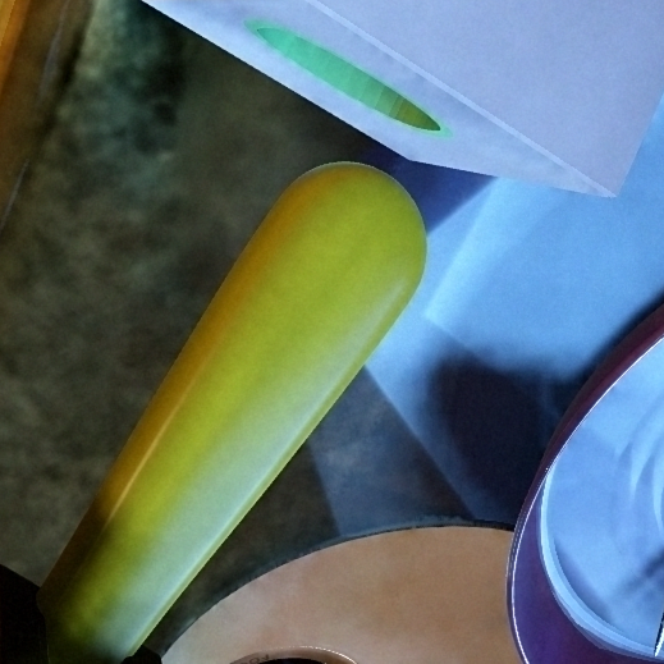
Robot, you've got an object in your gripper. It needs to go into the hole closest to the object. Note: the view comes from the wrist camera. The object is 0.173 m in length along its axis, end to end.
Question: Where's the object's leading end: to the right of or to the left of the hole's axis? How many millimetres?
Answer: 10.3 mm right
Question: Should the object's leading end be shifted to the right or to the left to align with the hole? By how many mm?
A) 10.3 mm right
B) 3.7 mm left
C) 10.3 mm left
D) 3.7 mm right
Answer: C
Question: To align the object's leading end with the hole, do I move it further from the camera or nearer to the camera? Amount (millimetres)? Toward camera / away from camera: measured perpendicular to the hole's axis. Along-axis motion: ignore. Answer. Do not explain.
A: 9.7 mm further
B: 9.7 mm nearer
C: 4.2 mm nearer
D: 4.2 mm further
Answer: D
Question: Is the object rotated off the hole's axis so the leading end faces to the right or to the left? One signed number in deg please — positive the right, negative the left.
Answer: 10
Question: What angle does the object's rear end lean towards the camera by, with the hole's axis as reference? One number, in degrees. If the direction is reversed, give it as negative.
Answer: 2
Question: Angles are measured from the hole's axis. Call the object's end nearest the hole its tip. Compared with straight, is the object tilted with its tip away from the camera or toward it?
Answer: It's tilted with its tip away from the camera.
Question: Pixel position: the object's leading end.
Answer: (394, 180)
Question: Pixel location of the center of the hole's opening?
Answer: (351, 81)
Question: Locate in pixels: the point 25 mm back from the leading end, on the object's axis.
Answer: (278, 345)
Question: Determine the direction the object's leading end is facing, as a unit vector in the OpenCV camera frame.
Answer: [0.58, -0.81, 0.10]
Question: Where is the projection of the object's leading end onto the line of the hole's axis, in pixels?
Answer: (318, 150)
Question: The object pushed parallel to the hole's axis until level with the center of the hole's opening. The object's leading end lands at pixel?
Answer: (428, 108)
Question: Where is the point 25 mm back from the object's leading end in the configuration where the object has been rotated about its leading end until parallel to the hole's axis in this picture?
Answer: (309, 364)
